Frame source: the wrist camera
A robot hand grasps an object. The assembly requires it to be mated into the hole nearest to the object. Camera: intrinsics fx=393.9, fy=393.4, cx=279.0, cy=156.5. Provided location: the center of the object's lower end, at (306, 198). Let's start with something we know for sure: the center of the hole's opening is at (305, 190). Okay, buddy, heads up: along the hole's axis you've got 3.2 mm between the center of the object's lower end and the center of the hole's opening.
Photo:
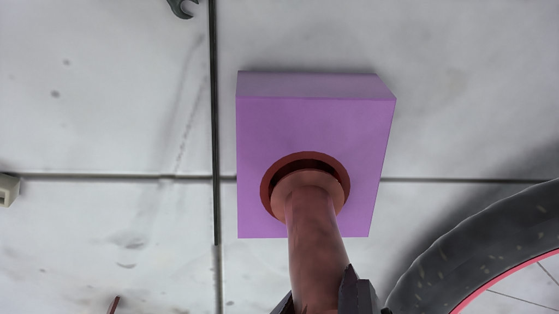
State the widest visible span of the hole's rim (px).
75 px

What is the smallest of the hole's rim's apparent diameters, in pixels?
60 px

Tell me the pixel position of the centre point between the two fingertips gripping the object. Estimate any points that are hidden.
(325, 281)

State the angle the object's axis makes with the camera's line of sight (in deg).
38.7 degrees

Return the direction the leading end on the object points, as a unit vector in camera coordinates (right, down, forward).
[-0.05, -0.53, 0.85]

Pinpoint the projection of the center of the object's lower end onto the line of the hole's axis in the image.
(305, 193)

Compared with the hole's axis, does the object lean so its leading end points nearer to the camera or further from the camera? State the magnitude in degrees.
Nearer, 1.2 degrees

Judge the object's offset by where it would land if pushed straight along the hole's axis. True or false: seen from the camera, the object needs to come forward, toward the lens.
True
